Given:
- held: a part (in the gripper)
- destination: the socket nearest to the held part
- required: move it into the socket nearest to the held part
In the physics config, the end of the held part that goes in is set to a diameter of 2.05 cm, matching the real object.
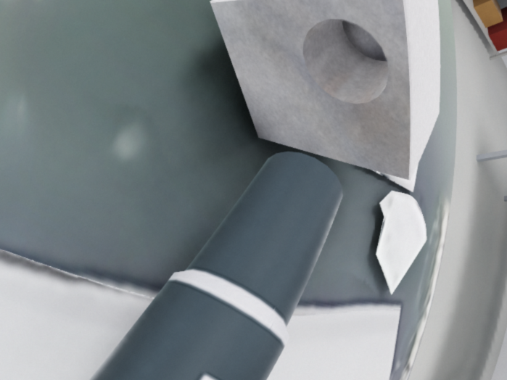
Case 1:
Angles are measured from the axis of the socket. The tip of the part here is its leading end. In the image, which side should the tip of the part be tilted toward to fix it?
Right
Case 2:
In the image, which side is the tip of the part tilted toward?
Left
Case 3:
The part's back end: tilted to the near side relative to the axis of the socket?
yes
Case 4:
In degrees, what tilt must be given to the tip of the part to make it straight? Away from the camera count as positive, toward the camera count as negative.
-11.1°
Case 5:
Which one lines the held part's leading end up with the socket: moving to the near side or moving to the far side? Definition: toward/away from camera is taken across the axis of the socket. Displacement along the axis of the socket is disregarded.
near side
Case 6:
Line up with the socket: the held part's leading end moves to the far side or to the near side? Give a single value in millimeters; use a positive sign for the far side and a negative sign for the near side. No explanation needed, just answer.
-13.4
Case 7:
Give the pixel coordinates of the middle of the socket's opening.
[343, 63]
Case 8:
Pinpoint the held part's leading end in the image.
[301, 185]
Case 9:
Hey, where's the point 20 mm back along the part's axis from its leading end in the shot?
[263, 253]
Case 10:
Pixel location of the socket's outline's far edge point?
[324, 91]
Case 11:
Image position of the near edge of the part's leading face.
[322, 162]
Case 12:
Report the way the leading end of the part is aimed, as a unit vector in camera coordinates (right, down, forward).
[0.48, -0.54, 0.69]
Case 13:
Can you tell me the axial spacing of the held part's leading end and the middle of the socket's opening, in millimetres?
26.5 mm
